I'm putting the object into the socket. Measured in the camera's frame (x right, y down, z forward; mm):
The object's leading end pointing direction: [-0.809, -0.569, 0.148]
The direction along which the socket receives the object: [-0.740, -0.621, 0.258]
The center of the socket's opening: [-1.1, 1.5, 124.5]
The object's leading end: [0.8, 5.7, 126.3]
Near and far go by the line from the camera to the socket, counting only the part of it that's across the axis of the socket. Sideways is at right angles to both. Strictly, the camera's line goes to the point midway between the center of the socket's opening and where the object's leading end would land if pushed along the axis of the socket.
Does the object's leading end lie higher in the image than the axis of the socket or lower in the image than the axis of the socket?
Lower
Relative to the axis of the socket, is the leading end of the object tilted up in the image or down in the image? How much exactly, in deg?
5° down
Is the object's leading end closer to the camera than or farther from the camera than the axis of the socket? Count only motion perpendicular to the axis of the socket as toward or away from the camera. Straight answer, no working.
Farther
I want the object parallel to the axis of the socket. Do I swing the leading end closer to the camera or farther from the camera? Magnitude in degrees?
6° farther
